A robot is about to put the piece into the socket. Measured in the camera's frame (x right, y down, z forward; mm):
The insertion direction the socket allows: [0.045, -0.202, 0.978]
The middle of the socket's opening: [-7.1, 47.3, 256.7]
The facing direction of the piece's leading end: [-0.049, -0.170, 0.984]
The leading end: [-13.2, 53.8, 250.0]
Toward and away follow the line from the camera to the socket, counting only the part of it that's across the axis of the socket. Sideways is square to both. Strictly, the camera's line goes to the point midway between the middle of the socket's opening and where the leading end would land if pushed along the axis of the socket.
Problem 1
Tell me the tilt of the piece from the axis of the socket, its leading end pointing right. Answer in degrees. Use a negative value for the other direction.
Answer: -4.9
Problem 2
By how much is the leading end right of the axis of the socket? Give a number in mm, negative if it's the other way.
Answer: -4.6
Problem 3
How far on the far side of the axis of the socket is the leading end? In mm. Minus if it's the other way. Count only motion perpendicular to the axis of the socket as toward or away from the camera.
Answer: 6.0
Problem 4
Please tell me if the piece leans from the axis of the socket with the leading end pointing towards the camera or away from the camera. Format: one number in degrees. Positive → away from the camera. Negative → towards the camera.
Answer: 3.0
